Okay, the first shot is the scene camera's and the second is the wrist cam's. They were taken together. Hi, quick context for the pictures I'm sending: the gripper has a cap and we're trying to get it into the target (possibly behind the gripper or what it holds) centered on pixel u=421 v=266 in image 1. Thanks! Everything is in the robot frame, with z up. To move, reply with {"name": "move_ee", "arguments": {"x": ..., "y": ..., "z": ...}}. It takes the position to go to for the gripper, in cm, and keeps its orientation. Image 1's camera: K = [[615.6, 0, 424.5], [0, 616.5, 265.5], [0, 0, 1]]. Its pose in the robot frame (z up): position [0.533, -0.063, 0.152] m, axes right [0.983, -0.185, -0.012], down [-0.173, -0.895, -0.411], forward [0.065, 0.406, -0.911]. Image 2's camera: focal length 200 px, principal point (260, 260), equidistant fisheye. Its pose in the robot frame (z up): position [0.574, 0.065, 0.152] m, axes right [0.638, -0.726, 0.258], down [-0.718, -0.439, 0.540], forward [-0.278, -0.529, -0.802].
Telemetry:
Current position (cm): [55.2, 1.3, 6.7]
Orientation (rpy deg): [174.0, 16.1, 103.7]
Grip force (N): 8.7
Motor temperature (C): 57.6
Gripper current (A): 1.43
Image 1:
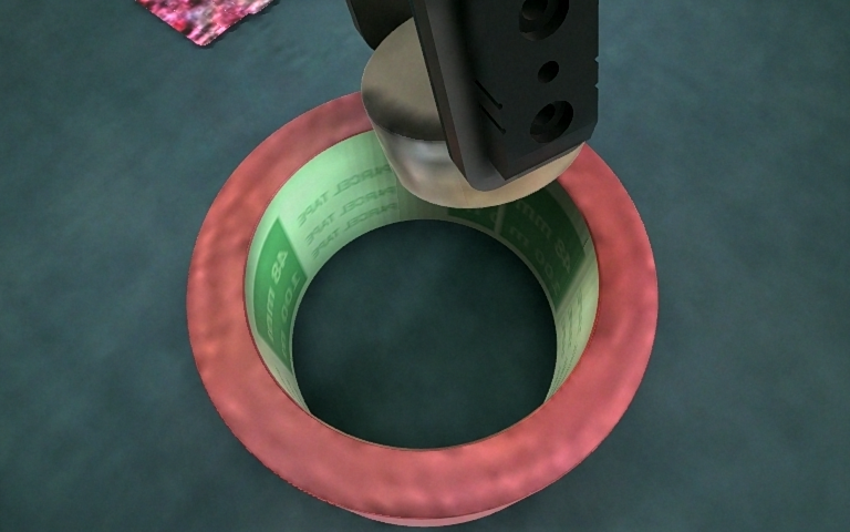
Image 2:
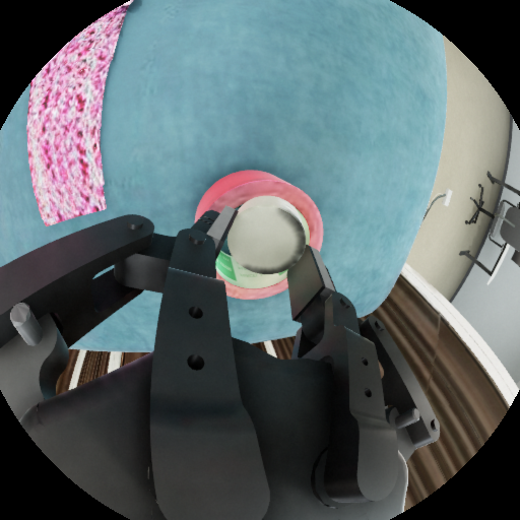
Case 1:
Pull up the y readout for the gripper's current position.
1.3
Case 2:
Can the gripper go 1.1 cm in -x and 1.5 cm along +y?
{"name": "move_ee", "arguments": {"x": 54.1, "y": 2.8, "z": 6.7}}
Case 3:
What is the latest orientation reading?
[174.0, 16.1, 103.7]
